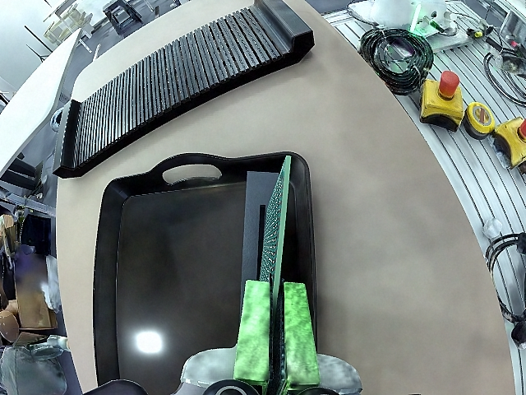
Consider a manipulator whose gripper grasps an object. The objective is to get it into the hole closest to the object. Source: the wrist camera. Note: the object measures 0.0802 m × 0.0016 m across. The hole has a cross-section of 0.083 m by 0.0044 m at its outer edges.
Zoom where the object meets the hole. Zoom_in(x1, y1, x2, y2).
zoom_in(150, 160, 380, 390)
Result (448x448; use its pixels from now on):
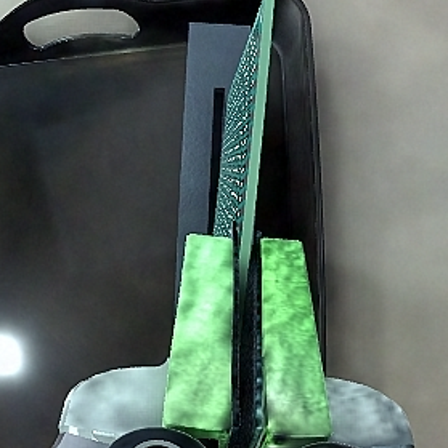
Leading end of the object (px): (219, 198)
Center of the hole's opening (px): (215, 191)
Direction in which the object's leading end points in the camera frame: [-0.04, 0.19, 0.98]
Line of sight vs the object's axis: 4.0°
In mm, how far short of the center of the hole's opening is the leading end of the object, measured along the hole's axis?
Unclear when looking along the axis: about 0 to 8 mm. A look from the side would help.
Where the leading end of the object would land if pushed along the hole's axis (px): (218, 197)
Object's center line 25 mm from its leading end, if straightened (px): (222, 201)
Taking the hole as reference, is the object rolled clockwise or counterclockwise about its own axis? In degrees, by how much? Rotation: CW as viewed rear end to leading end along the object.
3.4° clockwise
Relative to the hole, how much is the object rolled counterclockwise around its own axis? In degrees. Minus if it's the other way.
-3.4
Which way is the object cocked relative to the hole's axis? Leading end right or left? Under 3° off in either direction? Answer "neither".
neither
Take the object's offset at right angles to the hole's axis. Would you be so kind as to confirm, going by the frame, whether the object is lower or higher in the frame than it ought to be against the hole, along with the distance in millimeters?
Lower, 2.5 mm
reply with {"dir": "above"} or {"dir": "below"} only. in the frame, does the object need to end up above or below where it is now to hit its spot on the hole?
{"dir": "above"}
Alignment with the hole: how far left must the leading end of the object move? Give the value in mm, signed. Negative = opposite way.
1.5
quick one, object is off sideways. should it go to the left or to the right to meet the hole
to the left
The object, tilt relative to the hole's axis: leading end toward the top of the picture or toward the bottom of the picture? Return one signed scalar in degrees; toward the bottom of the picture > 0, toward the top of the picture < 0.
-0.7
